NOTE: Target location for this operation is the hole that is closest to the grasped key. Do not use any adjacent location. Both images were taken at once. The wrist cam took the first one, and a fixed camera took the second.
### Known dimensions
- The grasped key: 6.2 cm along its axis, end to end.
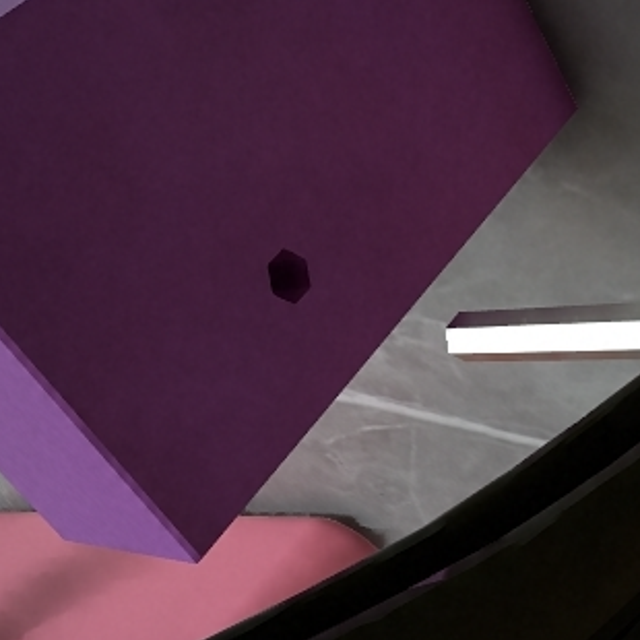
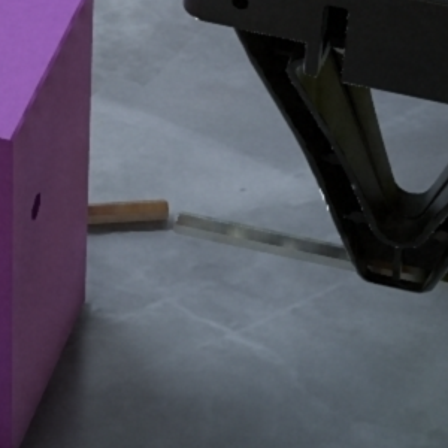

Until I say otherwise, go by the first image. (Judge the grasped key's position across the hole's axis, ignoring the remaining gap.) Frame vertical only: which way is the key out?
Toward the bottom
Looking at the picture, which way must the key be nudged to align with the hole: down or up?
Up
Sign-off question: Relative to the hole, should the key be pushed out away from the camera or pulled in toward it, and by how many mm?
Out away from the camera, 3.7 mm
